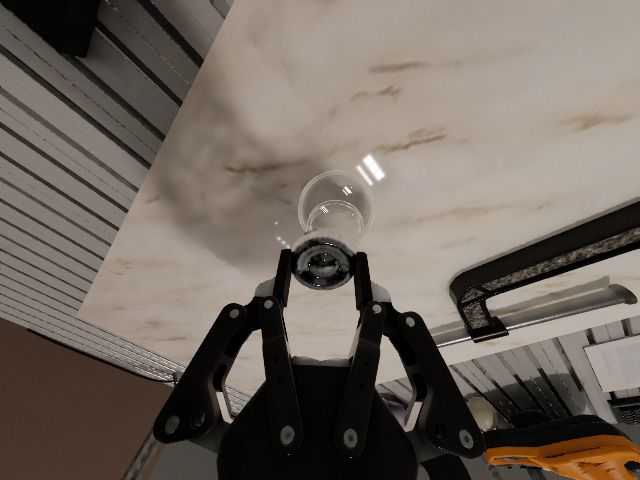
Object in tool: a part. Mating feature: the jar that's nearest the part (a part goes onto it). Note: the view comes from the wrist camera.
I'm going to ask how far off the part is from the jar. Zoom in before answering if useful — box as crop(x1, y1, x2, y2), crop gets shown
crop(240, 180, 380, 320)
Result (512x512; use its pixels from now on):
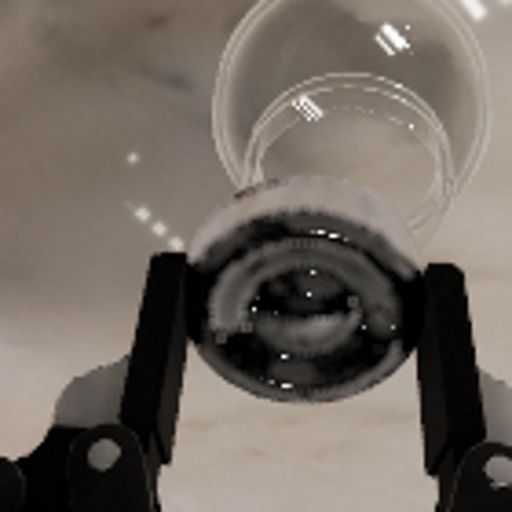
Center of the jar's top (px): [346, 198]
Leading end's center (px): [304, 278]
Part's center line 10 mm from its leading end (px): [304, 306]
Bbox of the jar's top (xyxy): [242, 100, 453, 282]
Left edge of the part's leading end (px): [186, 273]
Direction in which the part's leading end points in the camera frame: [0.01, -0.51, 0.86]
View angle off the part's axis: 35°
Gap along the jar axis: 10.9 mm
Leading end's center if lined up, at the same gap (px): [345, 225]
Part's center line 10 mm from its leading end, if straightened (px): [301, 307]
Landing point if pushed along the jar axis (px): [307, 250]
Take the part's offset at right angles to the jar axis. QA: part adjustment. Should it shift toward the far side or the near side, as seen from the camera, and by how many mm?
Near side, 15.3 mm
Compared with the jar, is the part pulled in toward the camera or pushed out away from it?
Pushed out
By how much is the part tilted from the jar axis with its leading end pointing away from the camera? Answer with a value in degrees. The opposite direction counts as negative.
+2
